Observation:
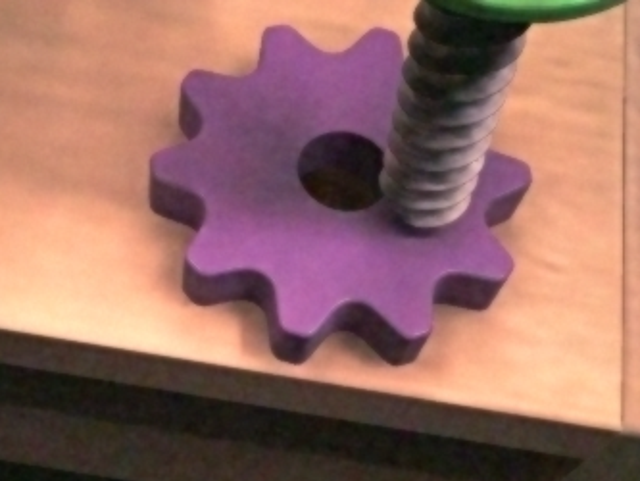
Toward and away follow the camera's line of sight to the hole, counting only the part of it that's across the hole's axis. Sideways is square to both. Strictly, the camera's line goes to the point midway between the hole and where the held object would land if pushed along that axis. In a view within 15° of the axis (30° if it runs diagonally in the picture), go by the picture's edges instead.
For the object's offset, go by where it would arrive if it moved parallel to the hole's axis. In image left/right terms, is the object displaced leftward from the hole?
No
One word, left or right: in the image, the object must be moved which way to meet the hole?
left
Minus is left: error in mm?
12 mm
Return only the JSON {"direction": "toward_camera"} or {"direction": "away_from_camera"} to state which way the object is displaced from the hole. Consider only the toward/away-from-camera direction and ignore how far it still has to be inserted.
{"direction": "toward_camera"}
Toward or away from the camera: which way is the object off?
Toward the camera
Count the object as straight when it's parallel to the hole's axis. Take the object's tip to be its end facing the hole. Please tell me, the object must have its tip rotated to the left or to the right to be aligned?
To the left.
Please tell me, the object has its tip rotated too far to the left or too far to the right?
Too far to the right.
